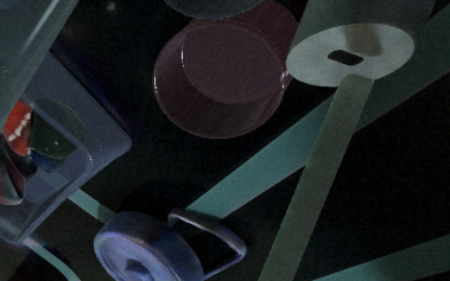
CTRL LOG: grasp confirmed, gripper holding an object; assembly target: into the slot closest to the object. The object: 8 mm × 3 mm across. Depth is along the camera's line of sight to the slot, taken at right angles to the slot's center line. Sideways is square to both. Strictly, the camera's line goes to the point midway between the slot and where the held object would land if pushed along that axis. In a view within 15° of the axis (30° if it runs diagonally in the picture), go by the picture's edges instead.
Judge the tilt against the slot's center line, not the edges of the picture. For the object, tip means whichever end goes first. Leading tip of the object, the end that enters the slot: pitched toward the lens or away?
Away
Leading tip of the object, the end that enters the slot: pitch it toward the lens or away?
Toward the lens
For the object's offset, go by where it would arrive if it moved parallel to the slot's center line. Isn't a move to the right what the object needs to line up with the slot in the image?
No
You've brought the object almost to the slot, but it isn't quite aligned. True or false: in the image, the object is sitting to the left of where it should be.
False
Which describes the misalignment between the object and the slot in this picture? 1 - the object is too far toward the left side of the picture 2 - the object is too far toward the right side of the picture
2
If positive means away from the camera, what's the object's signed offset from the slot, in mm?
-1.2 mm
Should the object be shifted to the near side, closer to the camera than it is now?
No
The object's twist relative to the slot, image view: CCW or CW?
CCW
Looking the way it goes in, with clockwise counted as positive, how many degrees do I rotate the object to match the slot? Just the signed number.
+10
